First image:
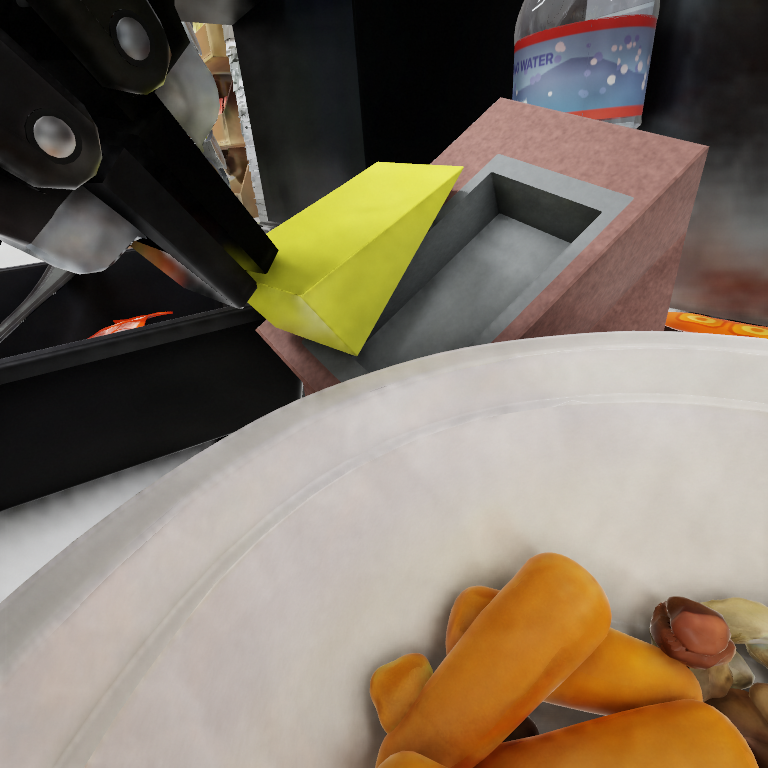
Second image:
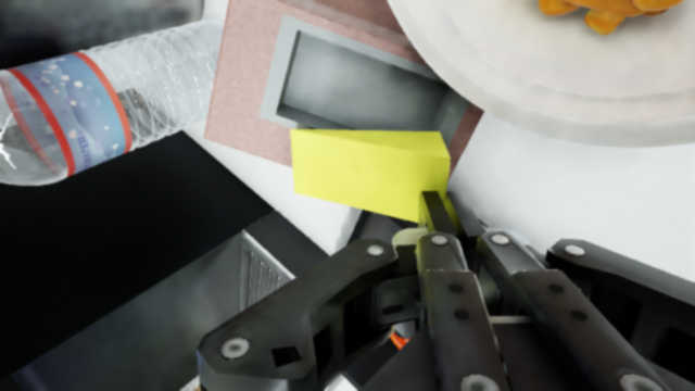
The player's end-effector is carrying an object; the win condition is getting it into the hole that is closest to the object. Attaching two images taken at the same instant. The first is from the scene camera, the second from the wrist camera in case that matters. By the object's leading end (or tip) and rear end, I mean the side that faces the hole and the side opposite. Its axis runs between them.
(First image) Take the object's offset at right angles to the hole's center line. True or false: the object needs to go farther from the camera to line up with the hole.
False

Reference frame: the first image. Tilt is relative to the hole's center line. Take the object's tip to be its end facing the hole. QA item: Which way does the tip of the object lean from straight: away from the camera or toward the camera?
The tip leans 3° away from the camera.

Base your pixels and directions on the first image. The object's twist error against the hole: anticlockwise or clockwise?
The twist error is anticlockwise.

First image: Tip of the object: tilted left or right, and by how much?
Right by 2°

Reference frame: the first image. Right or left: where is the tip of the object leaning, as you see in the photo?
right

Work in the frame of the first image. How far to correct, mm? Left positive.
-17.3 mm

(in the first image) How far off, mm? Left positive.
17.3 mm

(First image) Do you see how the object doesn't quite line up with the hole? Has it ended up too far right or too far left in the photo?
It's ended up too far left.
